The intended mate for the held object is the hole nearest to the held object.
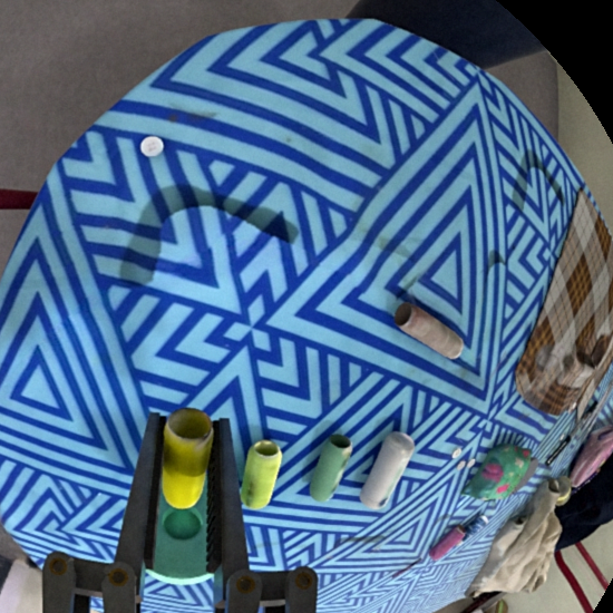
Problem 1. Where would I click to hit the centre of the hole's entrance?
(182, 521)
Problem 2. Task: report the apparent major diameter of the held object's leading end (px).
34 px
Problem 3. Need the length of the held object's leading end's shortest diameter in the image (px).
29 px
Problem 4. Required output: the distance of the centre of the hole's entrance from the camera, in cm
20.9 cm
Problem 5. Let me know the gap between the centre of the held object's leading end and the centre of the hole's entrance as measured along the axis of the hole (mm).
35.3 mm
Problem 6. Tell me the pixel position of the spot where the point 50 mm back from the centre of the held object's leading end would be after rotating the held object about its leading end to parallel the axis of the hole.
(181, 442)
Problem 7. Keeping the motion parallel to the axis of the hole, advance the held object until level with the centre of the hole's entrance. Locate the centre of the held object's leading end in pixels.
(181, 517)
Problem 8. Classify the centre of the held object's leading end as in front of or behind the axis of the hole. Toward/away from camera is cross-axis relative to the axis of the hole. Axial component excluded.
Behind
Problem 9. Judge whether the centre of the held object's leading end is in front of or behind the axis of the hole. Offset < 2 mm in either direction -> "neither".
Behind
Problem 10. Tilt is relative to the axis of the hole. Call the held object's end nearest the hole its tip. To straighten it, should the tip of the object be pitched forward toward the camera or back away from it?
The tip should be pitched back away from the camera.
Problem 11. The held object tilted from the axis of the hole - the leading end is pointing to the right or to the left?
Left
